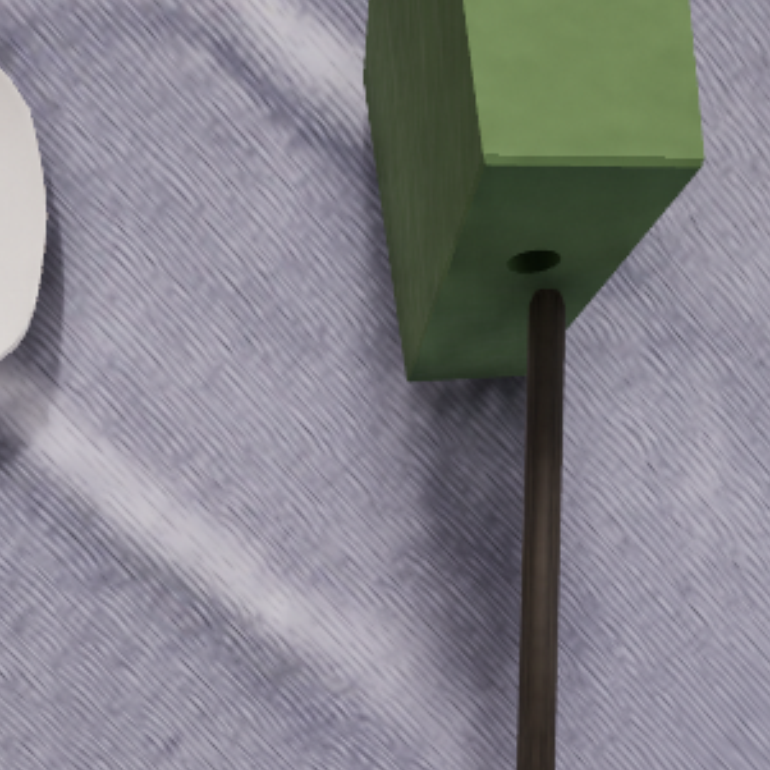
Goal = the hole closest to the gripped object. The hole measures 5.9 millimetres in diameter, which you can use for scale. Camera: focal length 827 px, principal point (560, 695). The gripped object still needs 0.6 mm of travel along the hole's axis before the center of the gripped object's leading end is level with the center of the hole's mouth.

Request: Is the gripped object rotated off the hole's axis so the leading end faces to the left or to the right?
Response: right
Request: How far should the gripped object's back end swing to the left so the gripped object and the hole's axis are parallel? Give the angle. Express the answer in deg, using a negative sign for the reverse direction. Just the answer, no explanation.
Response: -9
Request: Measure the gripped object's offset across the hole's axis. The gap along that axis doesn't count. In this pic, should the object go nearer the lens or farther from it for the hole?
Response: Nearer
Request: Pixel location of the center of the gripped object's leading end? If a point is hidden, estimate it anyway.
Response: (547, 293)
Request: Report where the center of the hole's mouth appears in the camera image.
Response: (533, 261)
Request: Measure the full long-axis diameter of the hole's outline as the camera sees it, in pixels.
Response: 56 px
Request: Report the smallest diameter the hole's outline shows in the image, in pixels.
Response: 22 px
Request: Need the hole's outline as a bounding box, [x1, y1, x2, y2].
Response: [506, 249, 561, 273]
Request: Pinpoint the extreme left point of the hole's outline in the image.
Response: (506, 265)
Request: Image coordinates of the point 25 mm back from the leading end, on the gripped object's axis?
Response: (542, 510)
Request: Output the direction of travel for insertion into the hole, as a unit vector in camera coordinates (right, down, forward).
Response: [-0.13, -0.98, -0.12]
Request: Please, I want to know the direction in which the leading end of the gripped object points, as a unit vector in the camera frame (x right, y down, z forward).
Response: [0.03, -0.99, -0.14]
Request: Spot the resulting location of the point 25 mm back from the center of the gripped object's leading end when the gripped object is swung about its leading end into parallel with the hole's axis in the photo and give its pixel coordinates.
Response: (574, 508)
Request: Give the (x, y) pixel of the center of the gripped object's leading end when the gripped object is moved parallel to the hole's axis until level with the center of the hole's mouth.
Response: (547, 287)
